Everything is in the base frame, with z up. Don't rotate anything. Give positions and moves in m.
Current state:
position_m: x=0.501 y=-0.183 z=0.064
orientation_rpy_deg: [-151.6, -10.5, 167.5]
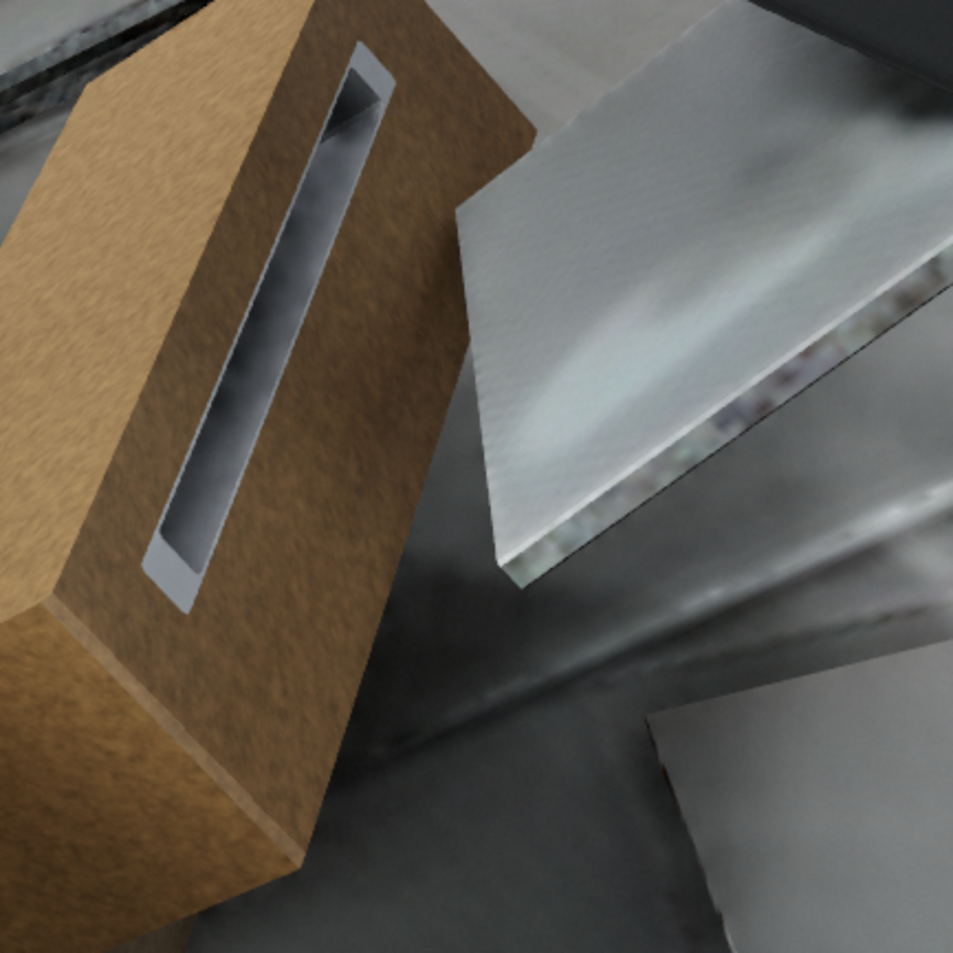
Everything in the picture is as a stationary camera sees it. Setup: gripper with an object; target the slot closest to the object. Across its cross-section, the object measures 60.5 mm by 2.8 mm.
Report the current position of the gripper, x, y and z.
x=0.501 y=-0.183 z=0.064
